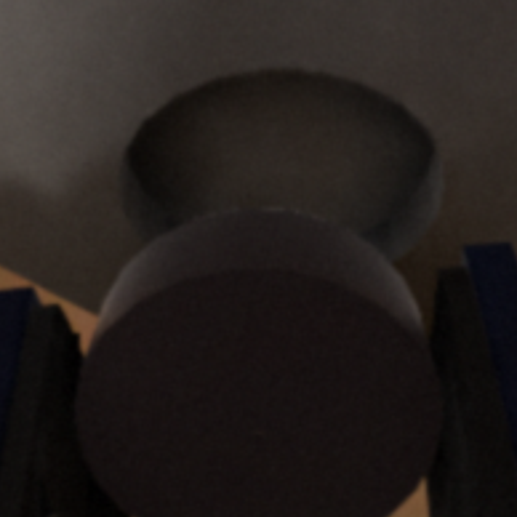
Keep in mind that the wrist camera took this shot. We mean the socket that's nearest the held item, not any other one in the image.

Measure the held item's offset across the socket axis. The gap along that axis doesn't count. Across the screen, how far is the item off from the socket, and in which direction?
1.9 mm to the left

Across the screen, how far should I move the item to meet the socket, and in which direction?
1.9 mm to the right

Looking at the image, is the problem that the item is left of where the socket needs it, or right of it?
It's left of it.

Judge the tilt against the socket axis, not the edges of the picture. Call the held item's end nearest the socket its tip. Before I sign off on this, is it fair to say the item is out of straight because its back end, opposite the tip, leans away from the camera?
No

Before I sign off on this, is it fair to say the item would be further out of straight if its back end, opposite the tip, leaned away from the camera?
No

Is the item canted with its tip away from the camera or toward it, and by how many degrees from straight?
Tip away from the camera, 24°
